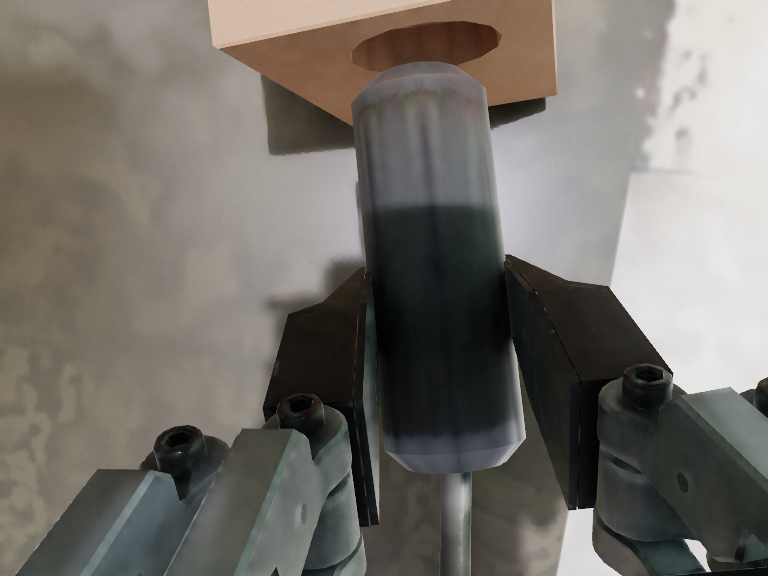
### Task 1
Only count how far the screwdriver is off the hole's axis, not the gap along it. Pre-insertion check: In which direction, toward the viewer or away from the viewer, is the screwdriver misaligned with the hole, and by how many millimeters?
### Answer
Toward the viewer, 5.1 mm
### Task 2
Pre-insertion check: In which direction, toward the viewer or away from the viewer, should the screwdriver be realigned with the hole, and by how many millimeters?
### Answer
Away from the viewer, 5.1 mm
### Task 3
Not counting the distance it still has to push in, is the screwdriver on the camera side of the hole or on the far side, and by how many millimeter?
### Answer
On the camera side, 5.1 mm.
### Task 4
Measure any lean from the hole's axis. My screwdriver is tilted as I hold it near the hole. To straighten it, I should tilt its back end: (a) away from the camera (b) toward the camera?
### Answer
a
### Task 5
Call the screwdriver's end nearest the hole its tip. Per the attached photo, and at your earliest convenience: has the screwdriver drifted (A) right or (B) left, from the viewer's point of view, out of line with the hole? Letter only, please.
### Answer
B
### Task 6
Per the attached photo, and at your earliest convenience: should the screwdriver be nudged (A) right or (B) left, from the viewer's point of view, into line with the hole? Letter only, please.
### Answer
A
